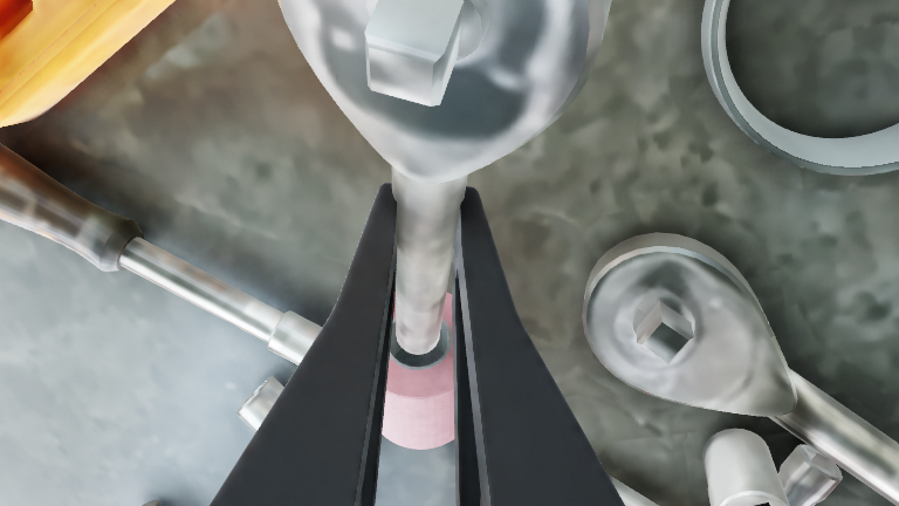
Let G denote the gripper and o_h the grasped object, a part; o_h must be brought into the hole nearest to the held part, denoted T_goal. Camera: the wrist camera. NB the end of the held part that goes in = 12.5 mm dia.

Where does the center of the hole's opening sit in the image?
[418, 338]

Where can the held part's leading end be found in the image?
[417, 335]

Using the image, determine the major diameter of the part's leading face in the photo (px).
43

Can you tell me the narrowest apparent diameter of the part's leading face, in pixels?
41

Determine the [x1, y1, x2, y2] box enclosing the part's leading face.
[396, 314, 439, 356]

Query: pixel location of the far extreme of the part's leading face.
[416, 314]

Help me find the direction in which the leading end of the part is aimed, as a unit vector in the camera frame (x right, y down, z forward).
[-0.07, 0.43, 0.90]

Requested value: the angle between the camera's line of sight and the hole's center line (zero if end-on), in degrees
29

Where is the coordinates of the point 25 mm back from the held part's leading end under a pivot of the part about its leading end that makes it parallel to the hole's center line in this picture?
[414, 288]

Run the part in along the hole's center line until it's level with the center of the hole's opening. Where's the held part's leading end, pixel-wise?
[418, 339]

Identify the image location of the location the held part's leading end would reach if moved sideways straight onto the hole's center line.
[417, 334]

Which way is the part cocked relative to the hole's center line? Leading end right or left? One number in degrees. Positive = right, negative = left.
-3

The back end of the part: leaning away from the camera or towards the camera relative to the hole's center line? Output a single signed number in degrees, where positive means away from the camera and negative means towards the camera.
-10

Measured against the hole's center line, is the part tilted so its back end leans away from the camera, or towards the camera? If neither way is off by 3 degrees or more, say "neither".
Towards
